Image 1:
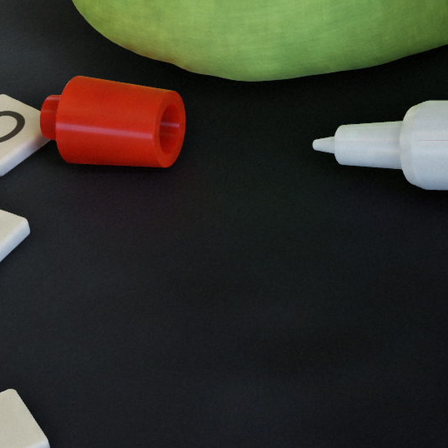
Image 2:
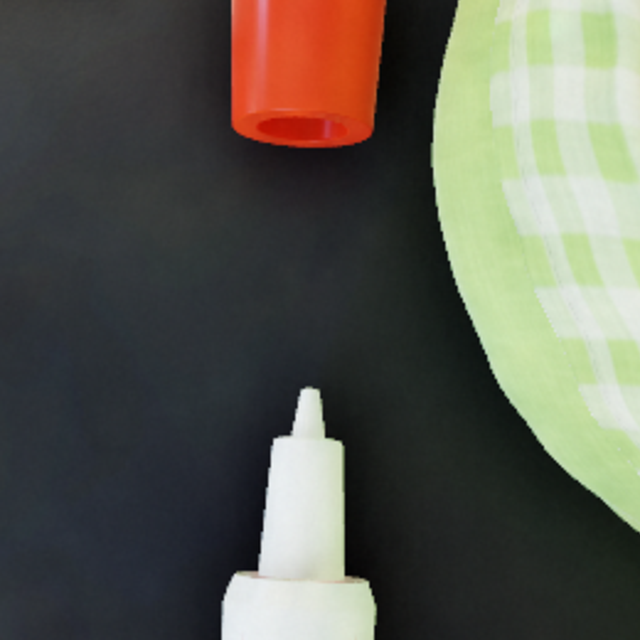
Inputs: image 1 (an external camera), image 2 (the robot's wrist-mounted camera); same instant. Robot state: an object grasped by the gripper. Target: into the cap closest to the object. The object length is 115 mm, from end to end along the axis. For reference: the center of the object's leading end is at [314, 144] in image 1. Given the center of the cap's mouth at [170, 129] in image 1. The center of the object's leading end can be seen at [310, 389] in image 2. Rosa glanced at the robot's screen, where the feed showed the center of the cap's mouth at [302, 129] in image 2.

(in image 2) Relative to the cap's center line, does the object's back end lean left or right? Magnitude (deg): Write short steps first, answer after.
Leading end at [310, 389]
20 mm back along its center line: [302, 558]
If it were straight, that would be at [301, 556]
The difference has a component of 0.7 px right
At about 8.44 px/mm, that's 0.7 / 8.44 = 0.1 mm
Its back end leans asin(0.1 / 20) = 0° that way
Answer: 0°
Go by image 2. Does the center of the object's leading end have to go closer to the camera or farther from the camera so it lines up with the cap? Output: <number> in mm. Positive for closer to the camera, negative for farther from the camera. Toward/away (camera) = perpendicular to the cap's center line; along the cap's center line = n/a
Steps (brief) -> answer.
Image 2: leading end at [310, 389], cap at [302, 129]
Image 1: leading end at [314, 144], cap at [170, 129]
Let g be the gap along the axis, d the offset away from image 2's camera, and s the offset to the right in image 2
s ≈ 2.4 mm
In image 2 it looks 30.2 mm out along the axis: 0.96 g + 0.28 d = 30.2
In image 1 it looks 0.2 mm across the axis (down is positive): 0.75 d - 0.66 s = 0.2
Solving: g = 30.8 mm, d = 2.4 mm
Answer: 2.4
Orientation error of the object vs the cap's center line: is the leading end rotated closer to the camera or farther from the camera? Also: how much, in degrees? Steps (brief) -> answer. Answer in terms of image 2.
If it were straight, the object would be seen about 89° from end-on
It's seen about 82° from end-on
Its back end leans 89 - 82 = 7° closer to the camera, so its leading end points farther from the camera
Answer: Farther, 7°
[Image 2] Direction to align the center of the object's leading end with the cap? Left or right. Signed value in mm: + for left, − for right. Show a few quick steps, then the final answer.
Leading end at [310, 389], cap at [302, 129]
Gap along the axis ≈ 30.8 mm
Pushed straight in, it lands at [322, 136]
Its miss has a component of 20.7 px right
Scale that way ≈ 8.61 px/mm
Offset = 20.7 / 8.61 = 2.4 mm
Answer: 2.4
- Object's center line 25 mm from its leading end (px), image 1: [427, 145]
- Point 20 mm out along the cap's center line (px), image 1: [258, 138]
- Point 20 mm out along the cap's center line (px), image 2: [294, 294]
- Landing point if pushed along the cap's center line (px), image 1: [176, 130]
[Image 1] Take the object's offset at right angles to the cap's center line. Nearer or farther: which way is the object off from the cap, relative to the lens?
Farther
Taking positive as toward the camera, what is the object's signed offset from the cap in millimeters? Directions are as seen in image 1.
-3.4 mm
